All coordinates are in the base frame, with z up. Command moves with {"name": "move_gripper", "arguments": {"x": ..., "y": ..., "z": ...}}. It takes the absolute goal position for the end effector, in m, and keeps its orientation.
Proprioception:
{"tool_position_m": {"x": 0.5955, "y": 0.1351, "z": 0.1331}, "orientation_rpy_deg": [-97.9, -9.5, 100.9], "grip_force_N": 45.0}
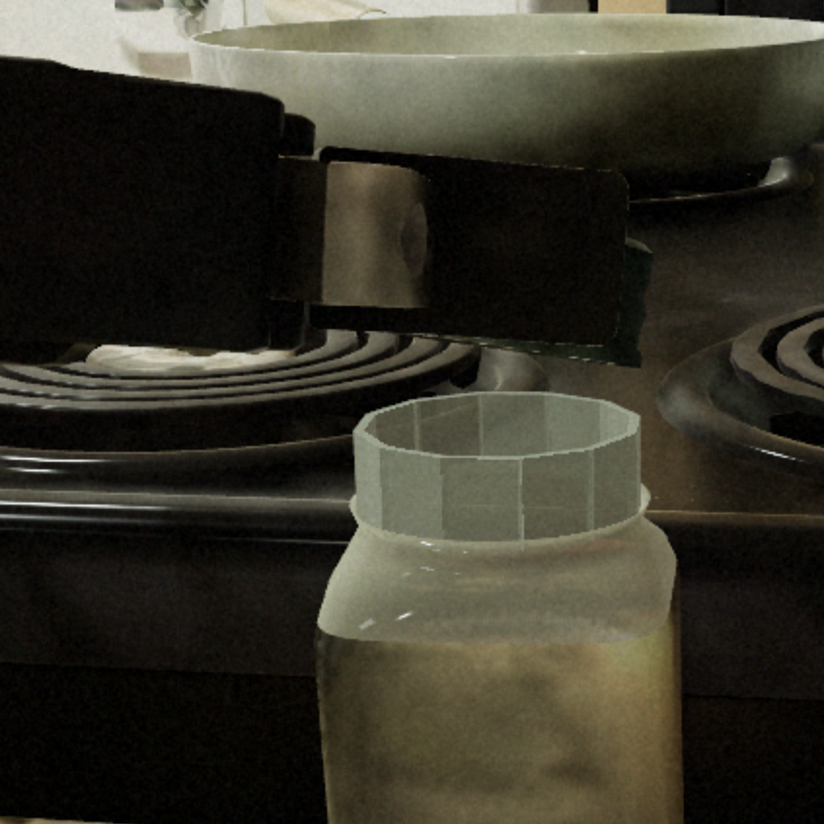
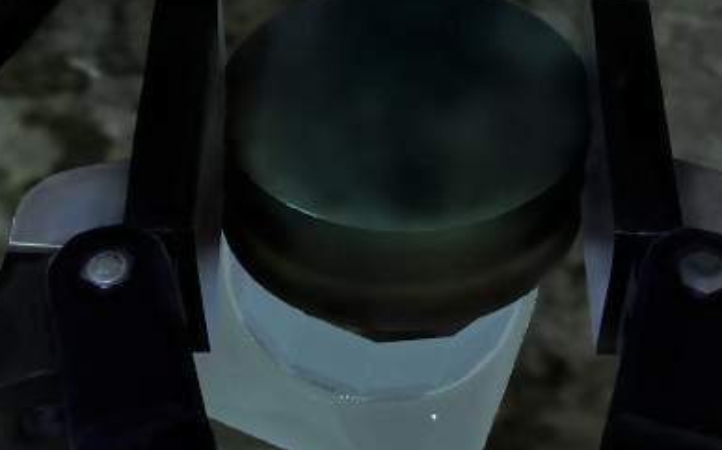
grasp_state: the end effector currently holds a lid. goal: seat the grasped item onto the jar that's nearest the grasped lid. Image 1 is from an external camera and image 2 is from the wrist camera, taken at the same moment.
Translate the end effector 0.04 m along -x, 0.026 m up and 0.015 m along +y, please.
{"name": "move_gripper", "arguments": {"x": 0.5555, "y": 0.1501, "z": 0.1591}}
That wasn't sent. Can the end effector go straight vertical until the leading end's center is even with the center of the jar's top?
{"name": "move_gripper", "arguments": {"x": 0.5955, "y": 0.1351, "z": 0.1223}}
